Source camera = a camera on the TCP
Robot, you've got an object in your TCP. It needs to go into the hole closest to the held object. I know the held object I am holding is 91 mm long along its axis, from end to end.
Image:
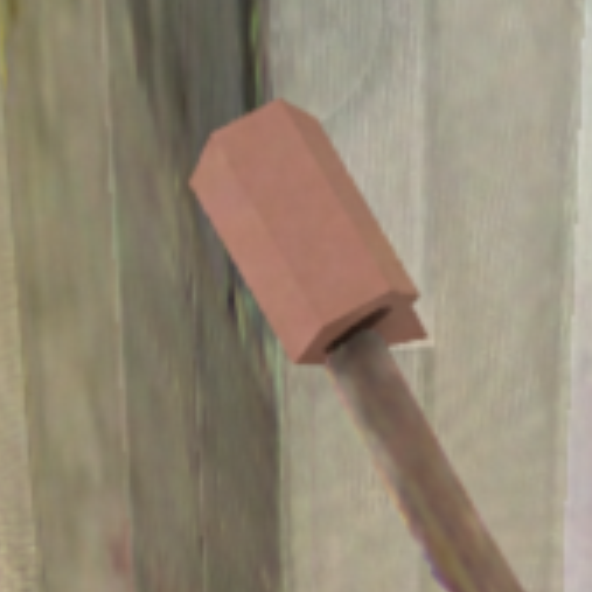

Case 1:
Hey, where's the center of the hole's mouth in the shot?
(357, 330)
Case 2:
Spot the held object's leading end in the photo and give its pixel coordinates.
(348, 346)
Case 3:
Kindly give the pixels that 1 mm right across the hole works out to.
5.5
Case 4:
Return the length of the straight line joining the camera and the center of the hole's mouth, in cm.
17.5 cm
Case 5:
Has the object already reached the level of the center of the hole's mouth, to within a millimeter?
yes
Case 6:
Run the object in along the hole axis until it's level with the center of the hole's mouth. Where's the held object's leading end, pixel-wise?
(346, 344)
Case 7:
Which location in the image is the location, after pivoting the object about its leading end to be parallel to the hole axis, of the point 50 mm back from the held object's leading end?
(483, 580)
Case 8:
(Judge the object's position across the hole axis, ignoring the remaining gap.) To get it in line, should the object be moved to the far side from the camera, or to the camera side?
To the camera side, 4.2 mm.
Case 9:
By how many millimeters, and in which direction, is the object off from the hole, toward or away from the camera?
4.2 mm away from the camera
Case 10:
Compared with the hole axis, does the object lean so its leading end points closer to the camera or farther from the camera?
farther
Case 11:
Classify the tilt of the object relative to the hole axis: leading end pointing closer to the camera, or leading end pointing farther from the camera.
farther
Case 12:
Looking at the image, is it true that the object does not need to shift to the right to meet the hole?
No
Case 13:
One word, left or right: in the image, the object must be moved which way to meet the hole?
right
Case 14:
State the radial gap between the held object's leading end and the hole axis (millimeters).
5.1 mm
